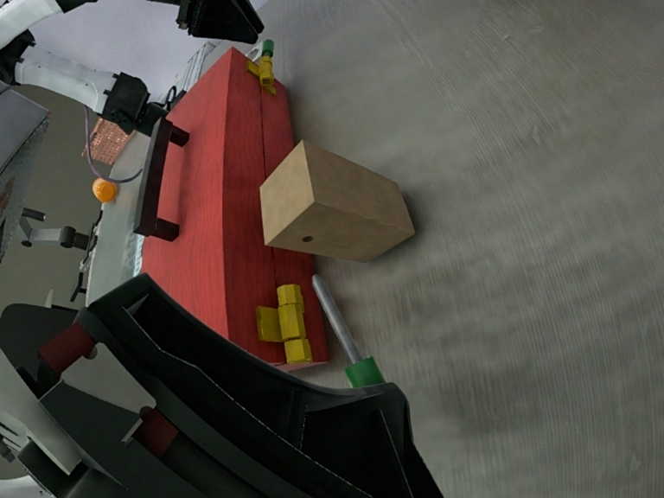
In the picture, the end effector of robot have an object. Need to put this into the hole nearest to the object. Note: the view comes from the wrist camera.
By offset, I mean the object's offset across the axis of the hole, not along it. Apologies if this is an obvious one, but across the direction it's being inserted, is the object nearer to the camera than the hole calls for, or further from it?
nearer
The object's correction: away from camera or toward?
Away from the camera.
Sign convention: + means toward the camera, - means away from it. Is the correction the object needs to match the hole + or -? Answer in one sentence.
The correction is -.
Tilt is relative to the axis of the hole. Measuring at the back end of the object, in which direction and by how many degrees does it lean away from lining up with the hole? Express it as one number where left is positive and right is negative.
-14°
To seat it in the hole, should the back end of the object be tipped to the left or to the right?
left
